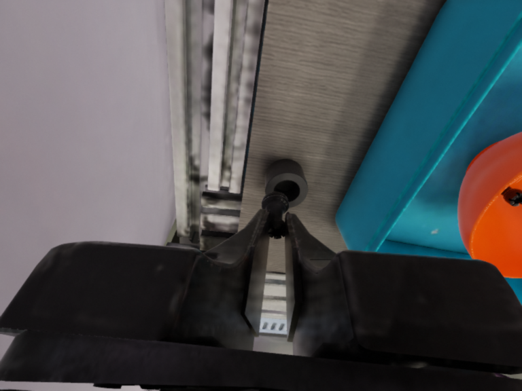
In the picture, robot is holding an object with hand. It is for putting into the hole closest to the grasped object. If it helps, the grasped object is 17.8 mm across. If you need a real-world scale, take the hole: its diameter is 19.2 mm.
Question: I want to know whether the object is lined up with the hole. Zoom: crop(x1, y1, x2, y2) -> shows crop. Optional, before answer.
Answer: crop(200, 130, 310, 240)
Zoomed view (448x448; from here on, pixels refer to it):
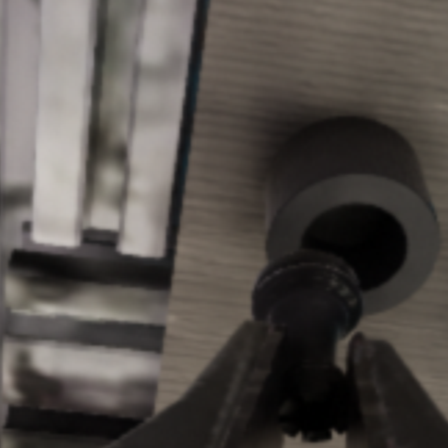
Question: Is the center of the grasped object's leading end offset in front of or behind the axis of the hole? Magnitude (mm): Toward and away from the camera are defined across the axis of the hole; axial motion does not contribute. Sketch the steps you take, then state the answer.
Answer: Leading end at [305, 289], hole at [353, 249]
Gap along the axis ≈ 17.1 mm
Pushed straight in, it lands at [301, 233]
Its miss has a component of 22.4 px toward the viewer
Scale that way ≈ 4.72 px/mm
Offset = 22.4 / 4.72 = 4.7 mm
So: 4.7 mm in front
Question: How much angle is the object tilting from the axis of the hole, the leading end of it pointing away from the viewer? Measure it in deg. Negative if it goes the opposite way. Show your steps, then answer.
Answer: Leading end at [305, 289]
20 mm back along its center line: [312, 379]
If it were straight, that would be at [311, 369]
The difference has a component of 11.2 px away from the viewer
At about 5.25 px/mm, that's 11.2 / 5.25 = 2.1 mm
Its rear end leans asin(2.1 / 20) = 6° that way, so its leading end points toward the viewer
So: -6
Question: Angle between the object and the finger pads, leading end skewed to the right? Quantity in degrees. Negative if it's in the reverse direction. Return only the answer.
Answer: -6
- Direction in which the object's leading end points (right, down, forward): [-0.01, -0.64, 0.76]
